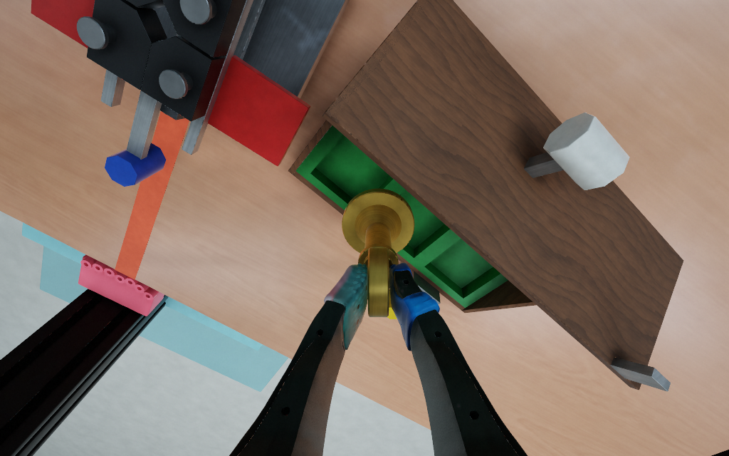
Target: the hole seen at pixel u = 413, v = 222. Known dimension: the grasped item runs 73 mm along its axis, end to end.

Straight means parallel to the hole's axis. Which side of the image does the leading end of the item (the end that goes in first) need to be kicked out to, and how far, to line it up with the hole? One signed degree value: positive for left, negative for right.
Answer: -5°
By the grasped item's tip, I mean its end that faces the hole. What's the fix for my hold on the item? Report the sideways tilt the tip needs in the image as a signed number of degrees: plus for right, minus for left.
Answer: 5°
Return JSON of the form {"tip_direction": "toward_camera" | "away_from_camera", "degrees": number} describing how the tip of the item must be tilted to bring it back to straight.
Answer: {"tip_direction": "toward_camera", "degrees": 5}
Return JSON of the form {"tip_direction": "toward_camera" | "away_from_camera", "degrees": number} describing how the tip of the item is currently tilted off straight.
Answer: {"tip_direction": "away_from_camera", "degrees": 5}
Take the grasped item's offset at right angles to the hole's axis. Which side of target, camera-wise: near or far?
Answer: Near.
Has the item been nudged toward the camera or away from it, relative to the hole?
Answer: Toward it
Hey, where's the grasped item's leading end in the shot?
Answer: x=378, y=221
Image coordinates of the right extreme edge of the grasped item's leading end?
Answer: x=413, y=223
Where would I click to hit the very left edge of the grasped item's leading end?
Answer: x=342, y=220
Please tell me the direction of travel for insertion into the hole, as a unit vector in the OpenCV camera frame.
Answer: [0.12, -0.51, 0.85]
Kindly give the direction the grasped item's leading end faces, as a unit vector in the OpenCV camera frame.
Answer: [0.03, -0.43, 0.90]
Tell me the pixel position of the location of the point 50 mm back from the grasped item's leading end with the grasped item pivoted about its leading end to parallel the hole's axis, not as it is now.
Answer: x=367, y=277
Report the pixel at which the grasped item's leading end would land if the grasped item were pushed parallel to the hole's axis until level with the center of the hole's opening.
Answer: x=383, y=190
